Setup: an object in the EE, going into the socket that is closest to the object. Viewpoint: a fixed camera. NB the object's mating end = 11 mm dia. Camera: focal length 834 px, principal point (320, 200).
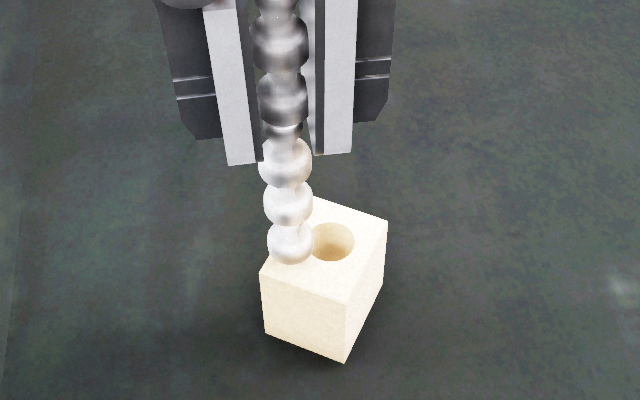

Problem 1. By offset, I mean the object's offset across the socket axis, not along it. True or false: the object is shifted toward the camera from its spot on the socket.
True
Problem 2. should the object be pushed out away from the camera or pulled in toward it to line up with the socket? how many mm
pushed out away from the camera, 1.5 mm
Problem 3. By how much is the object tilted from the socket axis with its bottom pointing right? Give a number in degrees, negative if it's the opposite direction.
0
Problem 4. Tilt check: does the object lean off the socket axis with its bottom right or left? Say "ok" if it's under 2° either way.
ok
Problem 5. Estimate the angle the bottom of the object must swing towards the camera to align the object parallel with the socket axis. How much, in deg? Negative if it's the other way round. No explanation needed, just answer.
4
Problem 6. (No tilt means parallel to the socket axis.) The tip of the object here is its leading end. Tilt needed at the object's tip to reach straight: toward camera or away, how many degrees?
Toward, 4°
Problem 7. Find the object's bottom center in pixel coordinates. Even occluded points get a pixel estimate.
(290, 246)
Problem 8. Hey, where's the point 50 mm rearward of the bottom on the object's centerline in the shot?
(282, 103)
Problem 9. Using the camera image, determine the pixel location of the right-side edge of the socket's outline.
(355, 240)
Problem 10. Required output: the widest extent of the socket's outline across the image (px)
49 px
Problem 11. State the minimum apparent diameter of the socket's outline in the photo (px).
39 px
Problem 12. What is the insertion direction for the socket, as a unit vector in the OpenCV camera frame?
[0.01, 0.64, 0.77]
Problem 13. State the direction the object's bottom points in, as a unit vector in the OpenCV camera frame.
[0.00, 0.58, 0.81]
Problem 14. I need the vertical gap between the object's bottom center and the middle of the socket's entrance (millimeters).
0.4 mm
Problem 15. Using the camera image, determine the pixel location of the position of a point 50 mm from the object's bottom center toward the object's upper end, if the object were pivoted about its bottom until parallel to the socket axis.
(282, 89)
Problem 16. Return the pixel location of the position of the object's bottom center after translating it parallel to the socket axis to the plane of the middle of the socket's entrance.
(291, 247)
